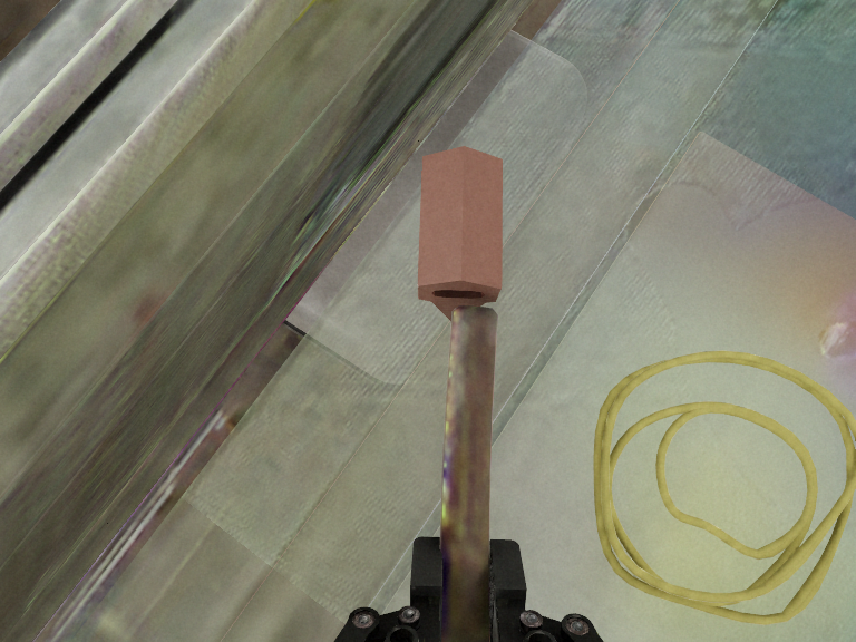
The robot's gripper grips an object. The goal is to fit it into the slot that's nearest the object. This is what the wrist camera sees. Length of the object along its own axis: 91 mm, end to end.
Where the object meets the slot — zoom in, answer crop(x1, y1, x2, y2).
crop(370, 230, 580, 440)
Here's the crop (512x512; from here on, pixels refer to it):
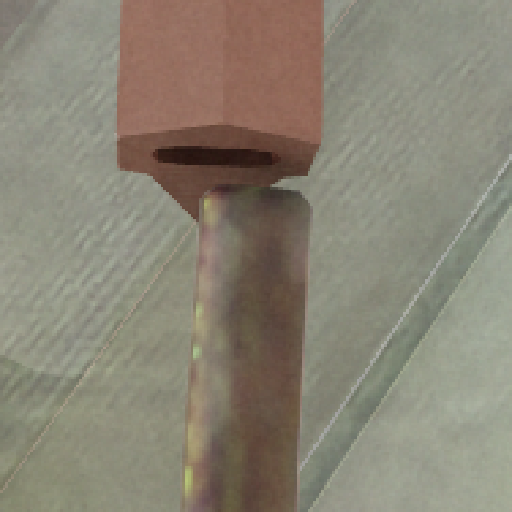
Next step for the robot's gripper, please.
Tilt the object's back end 3° towards the camera, pivoting on its leading end. Shift the object 4.6 mm left and 1.5 mm towards the camera. Then slide it straight in.
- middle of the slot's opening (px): [215, 157]
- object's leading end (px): [255, 189]
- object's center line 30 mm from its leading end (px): [247, 449]
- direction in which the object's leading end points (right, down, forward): [0.04, -0.98, 0.20]
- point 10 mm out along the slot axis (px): [214, 241]
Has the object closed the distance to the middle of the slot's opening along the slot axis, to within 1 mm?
no
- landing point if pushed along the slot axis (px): [255, 161]
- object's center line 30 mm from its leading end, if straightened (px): [251, 449]
